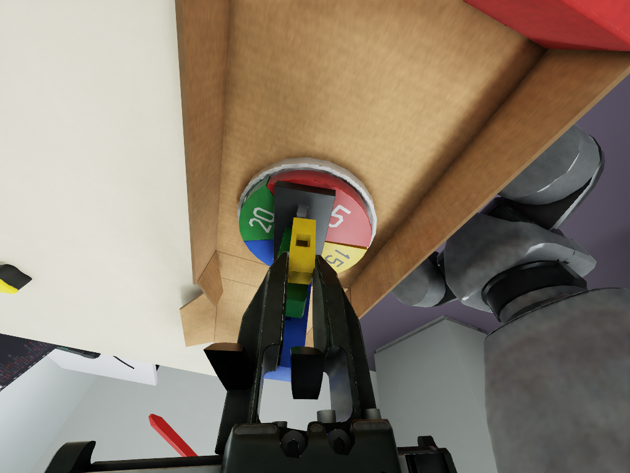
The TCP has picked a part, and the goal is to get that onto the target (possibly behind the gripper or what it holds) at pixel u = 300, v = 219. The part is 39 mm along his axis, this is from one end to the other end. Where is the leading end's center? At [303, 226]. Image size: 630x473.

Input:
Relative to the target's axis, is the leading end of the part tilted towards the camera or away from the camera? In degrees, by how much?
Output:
towards, 4 deg

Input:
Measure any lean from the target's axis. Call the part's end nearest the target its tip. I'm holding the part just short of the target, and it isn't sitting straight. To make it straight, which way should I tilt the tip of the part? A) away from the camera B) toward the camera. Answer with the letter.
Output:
A

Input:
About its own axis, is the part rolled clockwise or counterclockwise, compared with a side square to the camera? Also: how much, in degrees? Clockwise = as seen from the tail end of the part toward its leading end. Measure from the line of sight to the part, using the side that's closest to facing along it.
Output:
clockwise, 3 deg

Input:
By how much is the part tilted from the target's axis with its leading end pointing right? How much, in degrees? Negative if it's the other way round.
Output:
-4

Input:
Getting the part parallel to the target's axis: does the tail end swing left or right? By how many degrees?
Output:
left, 4 deg

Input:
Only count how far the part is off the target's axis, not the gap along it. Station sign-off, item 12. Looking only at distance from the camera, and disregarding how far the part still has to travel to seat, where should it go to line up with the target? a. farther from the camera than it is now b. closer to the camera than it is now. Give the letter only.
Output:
b

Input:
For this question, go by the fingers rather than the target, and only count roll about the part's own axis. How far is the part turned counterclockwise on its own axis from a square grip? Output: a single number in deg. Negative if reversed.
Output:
1
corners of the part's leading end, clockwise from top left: [293, 217], [315, 219], [312, 234], [292, 232]
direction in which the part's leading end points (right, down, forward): [0.02, -0.74, 0.68]
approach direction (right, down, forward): [0.08, -0.68, 0.73]
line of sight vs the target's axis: 39 deg
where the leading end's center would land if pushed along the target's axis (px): [304, 223]
